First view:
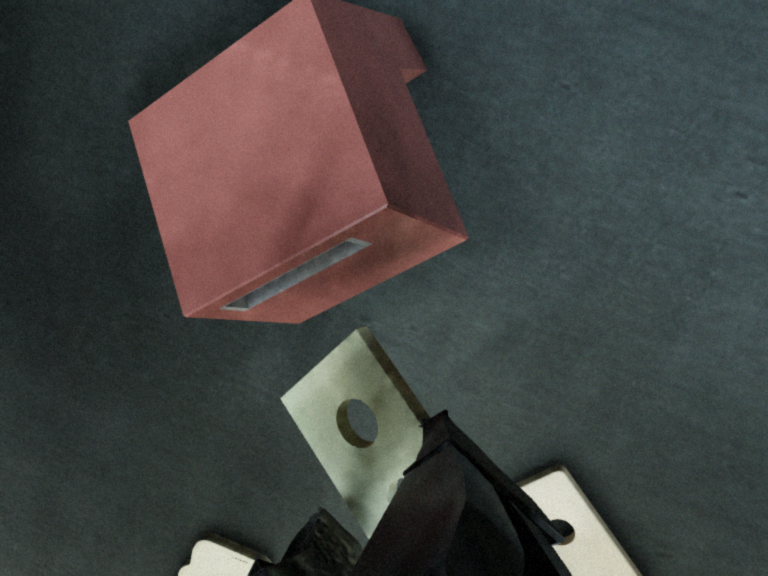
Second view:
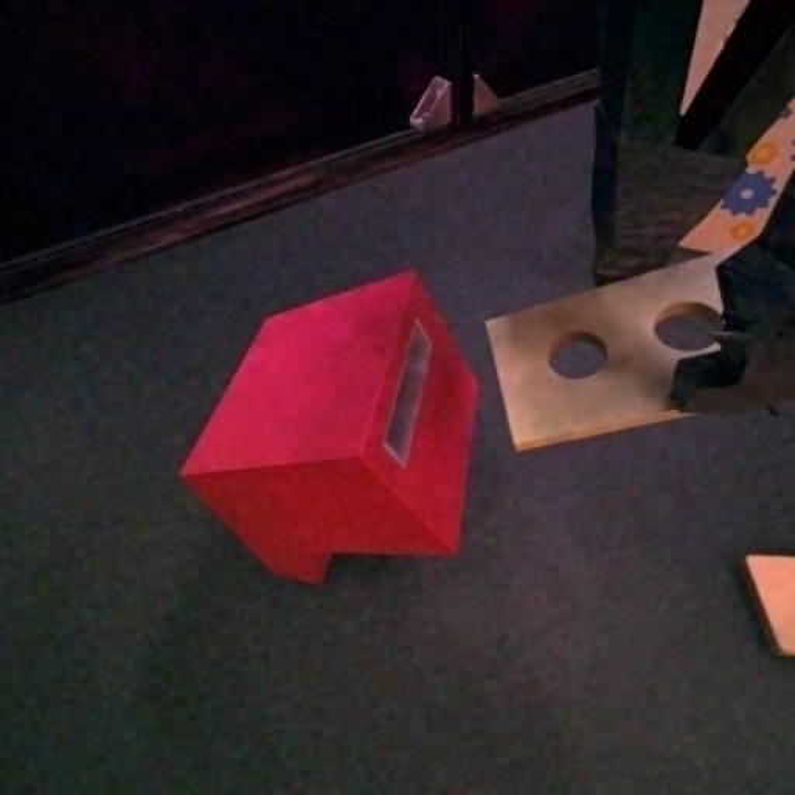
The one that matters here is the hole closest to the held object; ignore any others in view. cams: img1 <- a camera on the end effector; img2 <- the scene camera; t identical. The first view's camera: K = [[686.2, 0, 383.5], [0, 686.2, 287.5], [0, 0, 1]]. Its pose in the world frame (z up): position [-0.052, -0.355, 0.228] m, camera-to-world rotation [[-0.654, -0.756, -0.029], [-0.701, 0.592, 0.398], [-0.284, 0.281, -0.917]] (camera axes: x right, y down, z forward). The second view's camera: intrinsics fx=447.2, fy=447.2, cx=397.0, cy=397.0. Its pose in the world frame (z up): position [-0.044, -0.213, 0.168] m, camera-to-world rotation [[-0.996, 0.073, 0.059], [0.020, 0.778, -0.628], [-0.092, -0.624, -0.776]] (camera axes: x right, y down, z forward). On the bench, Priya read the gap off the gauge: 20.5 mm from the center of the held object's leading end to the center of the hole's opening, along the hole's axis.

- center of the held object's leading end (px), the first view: [321, 362]
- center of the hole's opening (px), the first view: [294, 276]
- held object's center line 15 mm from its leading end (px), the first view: [358, 419]
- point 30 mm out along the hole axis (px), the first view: [335, 401]
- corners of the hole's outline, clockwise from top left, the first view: [224, 306], [346, 240], [366, 246], [248, 308]
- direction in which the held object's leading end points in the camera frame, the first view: [-0.56, -0.80, 0.22]
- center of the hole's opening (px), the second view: [411, 387]
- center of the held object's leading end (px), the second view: [499, 382]
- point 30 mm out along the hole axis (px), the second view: [543, 363]
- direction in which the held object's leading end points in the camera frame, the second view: [-0.93, 0.24, 0.26]
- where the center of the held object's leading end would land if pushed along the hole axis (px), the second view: [413, 397]
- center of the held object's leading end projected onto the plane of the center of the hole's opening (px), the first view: [293, 280]

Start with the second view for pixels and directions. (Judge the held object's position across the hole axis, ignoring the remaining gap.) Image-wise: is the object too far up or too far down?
Too far down

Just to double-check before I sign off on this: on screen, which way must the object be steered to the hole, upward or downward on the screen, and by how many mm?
Upward, 2.3 mm

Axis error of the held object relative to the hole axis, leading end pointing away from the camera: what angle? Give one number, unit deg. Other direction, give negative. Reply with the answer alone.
-14

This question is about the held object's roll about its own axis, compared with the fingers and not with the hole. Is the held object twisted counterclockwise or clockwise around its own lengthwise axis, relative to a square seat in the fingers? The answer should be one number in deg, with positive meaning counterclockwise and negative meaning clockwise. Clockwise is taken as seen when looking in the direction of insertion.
13

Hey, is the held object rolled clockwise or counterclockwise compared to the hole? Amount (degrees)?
14° counterclockwise

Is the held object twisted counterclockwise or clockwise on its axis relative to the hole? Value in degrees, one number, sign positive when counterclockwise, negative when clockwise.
14

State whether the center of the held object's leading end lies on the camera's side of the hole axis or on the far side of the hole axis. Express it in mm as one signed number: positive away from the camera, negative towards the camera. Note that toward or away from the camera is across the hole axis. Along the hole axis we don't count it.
0.4
